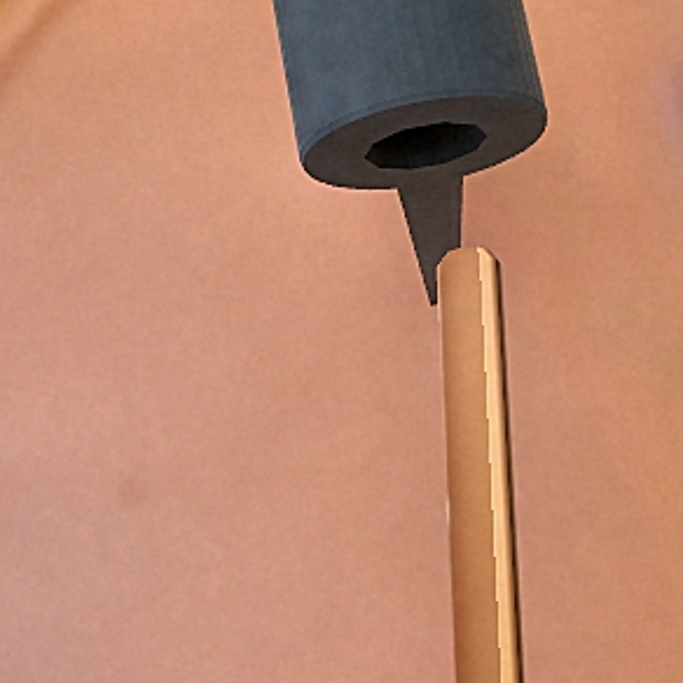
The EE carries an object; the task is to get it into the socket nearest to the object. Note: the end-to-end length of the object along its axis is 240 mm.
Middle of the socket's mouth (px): (426, 147)
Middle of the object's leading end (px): (468, 255)
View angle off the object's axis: 70 degrees
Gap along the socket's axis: 0.83 cm
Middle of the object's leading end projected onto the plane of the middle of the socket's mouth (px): (451, 168)
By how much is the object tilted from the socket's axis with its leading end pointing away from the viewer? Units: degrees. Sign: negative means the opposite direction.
7
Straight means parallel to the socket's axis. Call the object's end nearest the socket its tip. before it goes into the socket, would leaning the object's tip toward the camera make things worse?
no
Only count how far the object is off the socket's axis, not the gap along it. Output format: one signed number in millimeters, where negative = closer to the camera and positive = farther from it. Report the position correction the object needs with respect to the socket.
-6.9
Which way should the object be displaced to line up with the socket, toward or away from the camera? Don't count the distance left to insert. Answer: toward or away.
toward
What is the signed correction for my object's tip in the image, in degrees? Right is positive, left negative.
-8°
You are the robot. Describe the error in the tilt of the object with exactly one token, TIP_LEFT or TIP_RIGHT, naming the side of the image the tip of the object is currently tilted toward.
TIP_RIGHT
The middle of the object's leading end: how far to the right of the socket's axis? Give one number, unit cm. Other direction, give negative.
0.18
